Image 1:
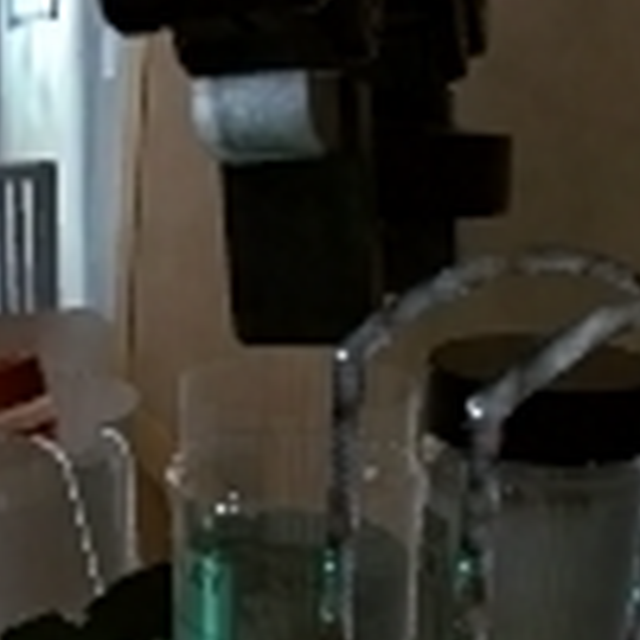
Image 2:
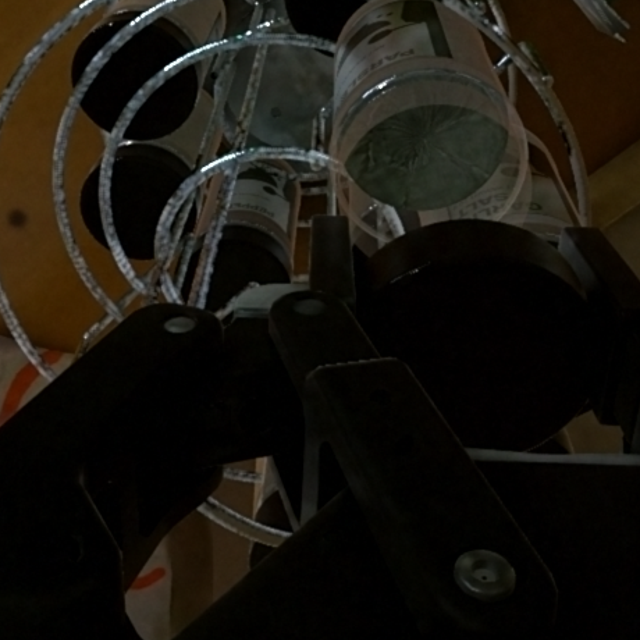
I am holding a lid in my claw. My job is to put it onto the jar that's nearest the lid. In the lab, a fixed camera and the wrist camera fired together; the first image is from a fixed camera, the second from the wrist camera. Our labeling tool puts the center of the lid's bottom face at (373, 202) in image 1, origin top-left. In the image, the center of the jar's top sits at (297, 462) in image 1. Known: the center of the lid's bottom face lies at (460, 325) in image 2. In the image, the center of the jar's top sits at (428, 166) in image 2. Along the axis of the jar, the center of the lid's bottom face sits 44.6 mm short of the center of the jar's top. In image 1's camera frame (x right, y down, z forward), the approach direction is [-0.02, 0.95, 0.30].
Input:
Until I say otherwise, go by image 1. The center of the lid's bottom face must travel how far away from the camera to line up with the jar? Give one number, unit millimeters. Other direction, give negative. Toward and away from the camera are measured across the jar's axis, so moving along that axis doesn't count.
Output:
0.4
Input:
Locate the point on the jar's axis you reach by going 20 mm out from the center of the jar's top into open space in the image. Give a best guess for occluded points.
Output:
(299, 348)
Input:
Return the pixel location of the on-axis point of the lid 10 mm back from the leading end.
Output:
(375, 140)
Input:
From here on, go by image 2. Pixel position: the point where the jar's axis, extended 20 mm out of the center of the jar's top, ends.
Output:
(436, 208)
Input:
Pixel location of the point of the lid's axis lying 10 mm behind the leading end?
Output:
(467, 360)
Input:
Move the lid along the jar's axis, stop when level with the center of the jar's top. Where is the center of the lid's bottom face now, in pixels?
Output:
(438, 210)
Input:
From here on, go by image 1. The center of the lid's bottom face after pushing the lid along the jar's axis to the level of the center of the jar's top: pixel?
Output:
(363, 465)
